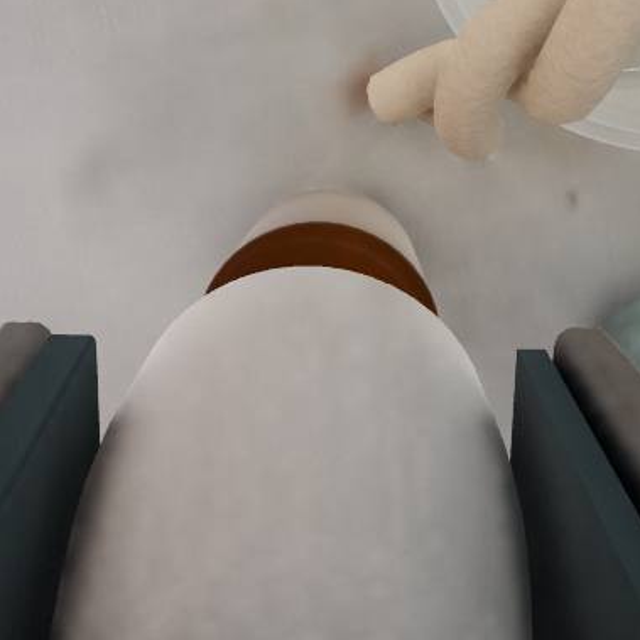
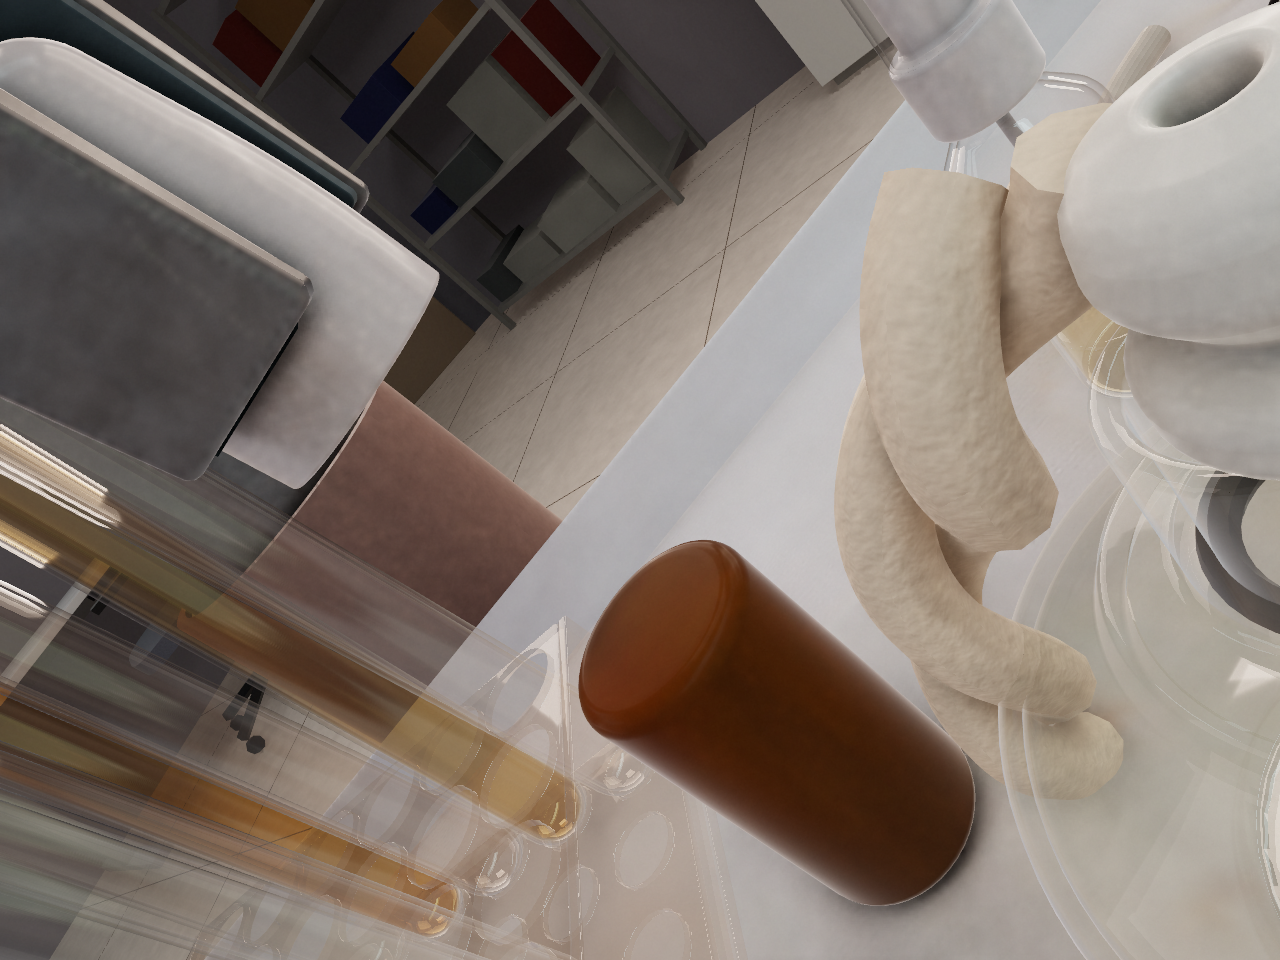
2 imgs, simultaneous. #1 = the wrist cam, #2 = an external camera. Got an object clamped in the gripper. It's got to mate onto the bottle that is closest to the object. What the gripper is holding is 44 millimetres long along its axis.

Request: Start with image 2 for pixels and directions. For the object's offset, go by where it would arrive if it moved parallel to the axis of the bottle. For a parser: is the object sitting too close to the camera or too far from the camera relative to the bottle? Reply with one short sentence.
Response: It is too close to the camera.
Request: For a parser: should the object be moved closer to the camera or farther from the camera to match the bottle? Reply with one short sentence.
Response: It should be moved farther from the camera.
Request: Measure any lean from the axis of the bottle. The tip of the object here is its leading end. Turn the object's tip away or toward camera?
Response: away
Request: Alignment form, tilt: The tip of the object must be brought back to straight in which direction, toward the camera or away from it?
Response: The tip must be brought back 2.8° away from the camera.
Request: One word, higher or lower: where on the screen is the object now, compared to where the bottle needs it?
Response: higher
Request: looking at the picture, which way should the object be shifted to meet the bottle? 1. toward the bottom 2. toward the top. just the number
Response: 1
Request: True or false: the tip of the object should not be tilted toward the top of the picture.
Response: True
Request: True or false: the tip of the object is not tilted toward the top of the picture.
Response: False
